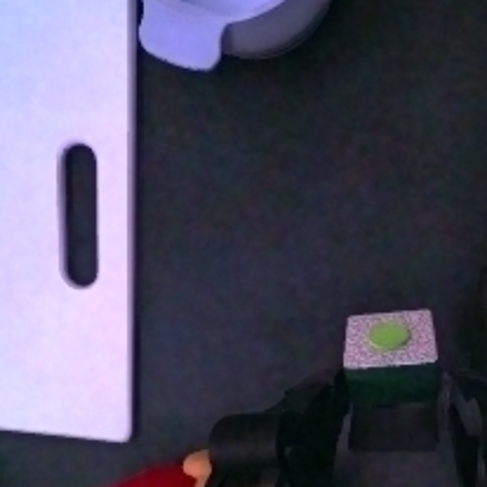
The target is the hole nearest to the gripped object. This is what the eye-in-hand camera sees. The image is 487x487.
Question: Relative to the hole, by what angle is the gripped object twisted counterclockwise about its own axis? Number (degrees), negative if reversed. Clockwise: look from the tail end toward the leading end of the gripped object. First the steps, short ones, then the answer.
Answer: Across its leading end, its midline runs from (352, 379) to (435, 372)
Matched to the hole, that would run from (353, 377) to (436, 374)
So it's rolled about 3° counterclockwise
=> 3

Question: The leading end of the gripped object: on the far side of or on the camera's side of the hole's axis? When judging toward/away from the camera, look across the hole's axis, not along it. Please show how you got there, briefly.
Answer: Leading end at (394, 375), hole at (394, 417)
Gap along the axis ≈ 23.4 mm
Pushed straight in, it lands at (395, 413)
Its miss has a component of 4.9 px away from the camera
Scale that way ≈ 1.47 px/mm
Offset = 4.9 / 1.47 = 3.3 mm
=> Far side
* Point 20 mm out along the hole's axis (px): (393, 386)
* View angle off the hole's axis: 45°
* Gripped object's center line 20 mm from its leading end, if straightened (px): (392, 338)
